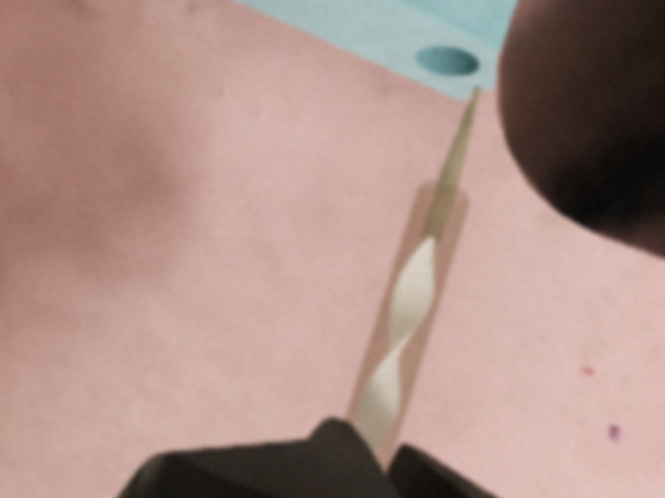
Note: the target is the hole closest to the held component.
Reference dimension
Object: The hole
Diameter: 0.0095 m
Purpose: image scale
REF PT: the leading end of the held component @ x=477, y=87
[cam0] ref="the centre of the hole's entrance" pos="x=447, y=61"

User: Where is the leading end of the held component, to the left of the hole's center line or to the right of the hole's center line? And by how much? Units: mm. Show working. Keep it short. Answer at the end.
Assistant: Leading end at x=477, y=87, hole at x=447, y=61
Gap along the axis ≈ 4.2 mm
Pushed straight in, it lands at x=482, y=59
Its miss has a component of 34.5 px to the right
Scale that way ≈ 6.94 px/mm
Offset = 34.5 / 6.94 = 5.0 mm
Answer: Right, 5.0 mm
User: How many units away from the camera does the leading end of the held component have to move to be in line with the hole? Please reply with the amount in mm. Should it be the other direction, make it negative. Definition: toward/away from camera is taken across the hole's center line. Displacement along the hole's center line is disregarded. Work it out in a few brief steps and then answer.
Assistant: Leading end at x=477, y=87, hole at x=447, y=61
Gap along the axis ≈ 4.2 mm
Pushed straight in, it lands at x=482, y=59
Its miss has a component of 6.9 px nearer to the camera
Scale that way ≈ 3.13 px/mm
Offset = 6.9 / 3.13 = 2.2 mm
Answer: +2.2
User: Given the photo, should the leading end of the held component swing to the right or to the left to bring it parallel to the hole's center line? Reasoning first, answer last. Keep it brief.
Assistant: Leading end at x=477, y=87
30 mm back along its center line: x=418, y=277
If it were straight, that would be at x=443, y=287
The difference has a component of 26.7 px to the left
At about 7.31 px/mm, that's 26.7 / 7.31 = 3.7 mm
Its tail end leans asin(3.7 / 30) = 7° that way, so its leading end points to the right
Answer: Left
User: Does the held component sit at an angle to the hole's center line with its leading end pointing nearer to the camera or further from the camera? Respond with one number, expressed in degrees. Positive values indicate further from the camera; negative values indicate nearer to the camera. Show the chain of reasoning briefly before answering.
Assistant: If it were straight, the held component would be seen about 65° from end-on
It's seen about 62° from end-on
Its tail end leans 65 - 62 = 3° nearer to the camera, so its leading end points further from the camera
Answer: +3
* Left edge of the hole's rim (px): x=415, y=57
